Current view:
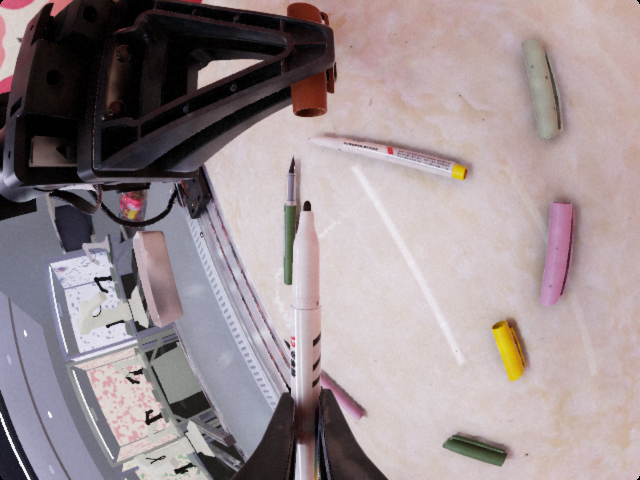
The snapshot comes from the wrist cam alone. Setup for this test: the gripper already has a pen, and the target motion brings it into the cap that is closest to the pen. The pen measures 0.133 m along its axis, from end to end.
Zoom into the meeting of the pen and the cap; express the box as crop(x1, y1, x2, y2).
crop(140, 60, 430, 350)
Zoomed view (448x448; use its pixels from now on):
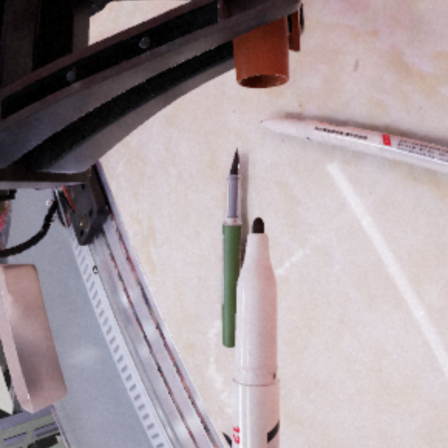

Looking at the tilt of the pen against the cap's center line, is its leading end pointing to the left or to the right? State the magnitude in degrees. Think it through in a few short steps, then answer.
Leading end at (258, 217)
30 mm back along its center line: (256, 365)
If it were straight, that would be at (268, 359)
The difference has a component of 12.1 px to the left
At about 4.81 px/mm, that's 12.1 / 4.81 = 2.5 mm
Its rear end leans asin(2.5 / 30) = 5° that way, so its leading end points to the right
Answer: 5° right

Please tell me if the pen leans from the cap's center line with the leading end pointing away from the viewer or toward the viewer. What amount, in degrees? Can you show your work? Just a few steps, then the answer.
Leading end at (258, 217)
30 mm back along its center line: (256, 365)
If it were straight, that would be at (268, 359)
The difference has a component of 7.6 px toward the viewer
At about 1.75 px/mm, that's 7.6 / 1.75 = 4.3 mm
Its rear end leans asin(4.3 / 30) = 8° that way, so its leading end points away from the viewer
Answer: 8° away

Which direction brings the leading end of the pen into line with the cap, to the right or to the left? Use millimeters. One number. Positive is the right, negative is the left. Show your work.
Leading end at (258, 217), cap at (263, 81)
Gap along the axis ≈ 27.6 mm
Pushed straight in, it lands at (249, 82)
Its miss has a component of 13.4 px to the left
Scale that way ≈ 4.98 px/mm
Offset = 13.4 / 4.98 = 2.7 mm
Answer: 2.7
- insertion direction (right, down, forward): [-0.06, -0.98, -0.18]
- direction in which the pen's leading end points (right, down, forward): [0.02, -1.00, -0.03]
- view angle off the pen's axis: 83°
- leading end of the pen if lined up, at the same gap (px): (271, 216)
